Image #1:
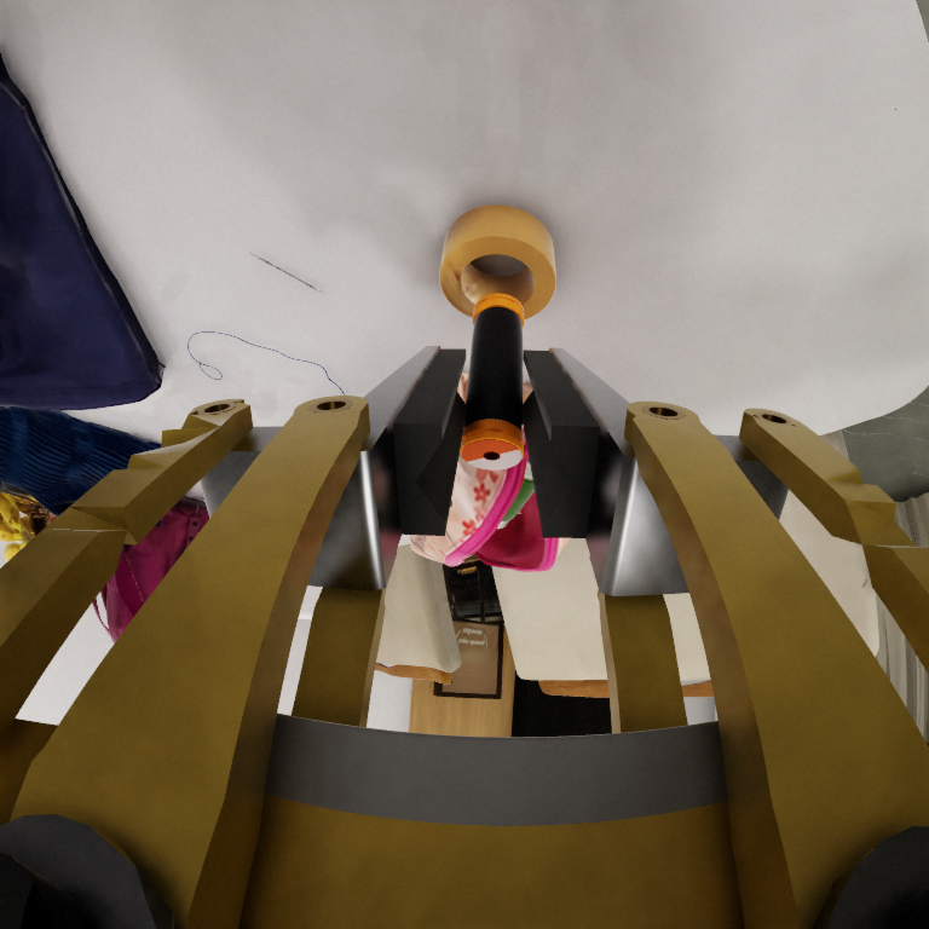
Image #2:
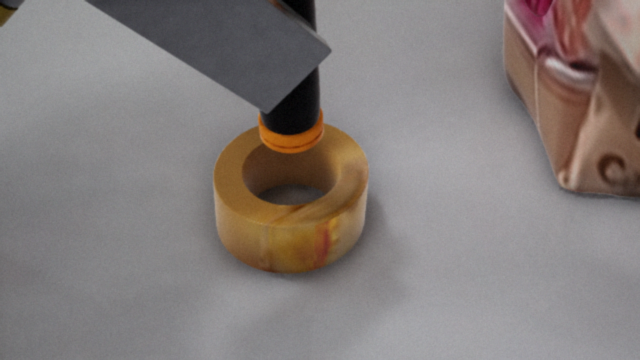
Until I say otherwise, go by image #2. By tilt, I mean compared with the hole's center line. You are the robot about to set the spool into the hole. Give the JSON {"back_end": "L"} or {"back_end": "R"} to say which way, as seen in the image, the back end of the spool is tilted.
{"back_end": "L"}
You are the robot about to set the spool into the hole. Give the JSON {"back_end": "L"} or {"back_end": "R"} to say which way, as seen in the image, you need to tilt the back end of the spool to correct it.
{"back_end": "R"}
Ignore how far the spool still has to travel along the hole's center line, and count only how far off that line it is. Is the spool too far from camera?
Yes
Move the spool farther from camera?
No
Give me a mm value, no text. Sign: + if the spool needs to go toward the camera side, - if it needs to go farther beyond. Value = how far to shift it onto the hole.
0.8
